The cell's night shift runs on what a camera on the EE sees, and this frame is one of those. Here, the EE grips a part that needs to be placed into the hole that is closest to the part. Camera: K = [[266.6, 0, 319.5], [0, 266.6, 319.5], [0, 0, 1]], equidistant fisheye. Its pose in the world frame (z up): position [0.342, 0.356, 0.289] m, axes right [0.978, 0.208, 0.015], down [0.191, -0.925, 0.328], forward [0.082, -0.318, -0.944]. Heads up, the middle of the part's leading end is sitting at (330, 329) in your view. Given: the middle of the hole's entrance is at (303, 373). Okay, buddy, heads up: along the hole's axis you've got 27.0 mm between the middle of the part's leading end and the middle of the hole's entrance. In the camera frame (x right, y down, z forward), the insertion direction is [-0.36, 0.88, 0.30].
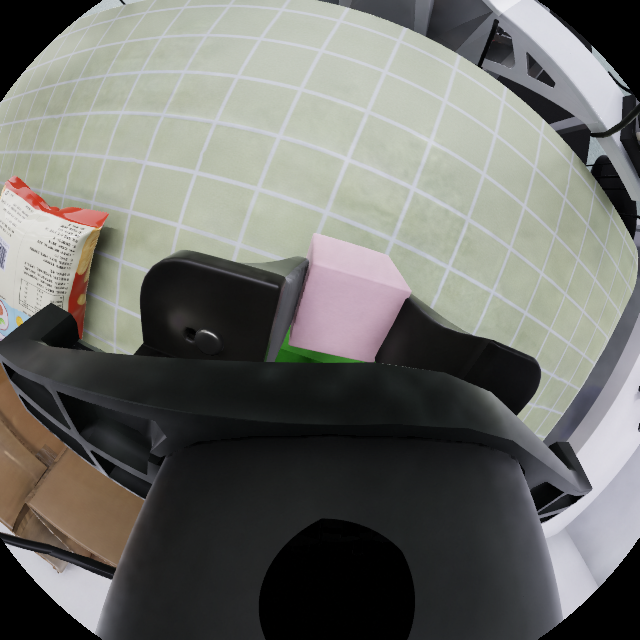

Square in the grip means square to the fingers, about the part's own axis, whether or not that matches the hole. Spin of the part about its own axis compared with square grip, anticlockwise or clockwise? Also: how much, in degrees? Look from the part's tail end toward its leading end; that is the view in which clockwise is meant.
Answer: 6 degrees anticlockwise
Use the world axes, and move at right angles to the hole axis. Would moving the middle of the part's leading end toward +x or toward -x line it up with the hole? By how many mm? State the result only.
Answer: 3.1 mm -x
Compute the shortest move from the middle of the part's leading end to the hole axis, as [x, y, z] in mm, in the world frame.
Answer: [-3.1, 0.5, -3.4]
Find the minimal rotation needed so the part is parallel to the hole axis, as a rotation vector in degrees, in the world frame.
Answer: [-14, 2, -4]
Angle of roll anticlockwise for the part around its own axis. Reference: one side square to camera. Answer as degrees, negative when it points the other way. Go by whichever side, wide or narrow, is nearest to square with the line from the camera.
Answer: +15
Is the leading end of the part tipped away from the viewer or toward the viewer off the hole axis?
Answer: away
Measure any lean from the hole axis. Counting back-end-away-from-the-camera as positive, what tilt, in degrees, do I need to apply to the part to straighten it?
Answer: 15 degrees
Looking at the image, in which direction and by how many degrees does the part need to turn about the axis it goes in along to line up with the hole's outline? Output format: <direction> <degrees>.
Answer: clockwise 5
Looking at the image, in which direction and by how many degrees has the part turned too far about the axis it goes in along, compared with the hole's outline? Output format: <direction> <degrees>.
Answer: counterclockwise 5
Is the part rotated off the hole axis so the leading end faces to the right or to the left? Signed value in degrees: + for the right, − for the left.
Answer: +1
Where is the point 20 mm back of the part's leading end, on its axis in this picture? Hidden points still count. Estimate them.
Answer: (345, 290)
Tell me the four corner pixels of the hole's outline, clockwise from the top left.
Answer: (273, 345), (335, 366), (340, 406), (260, 381)
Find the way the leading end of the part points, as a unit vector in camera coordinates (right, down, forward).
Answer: [-0.28, 0.79, 0.54]
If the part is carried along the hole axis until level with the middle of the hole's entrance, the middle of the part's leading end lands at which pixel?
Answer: (309, 378)
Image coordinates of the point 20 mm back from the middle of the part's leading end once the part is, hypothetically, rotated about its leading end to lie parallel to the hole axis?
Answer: (347, 287)
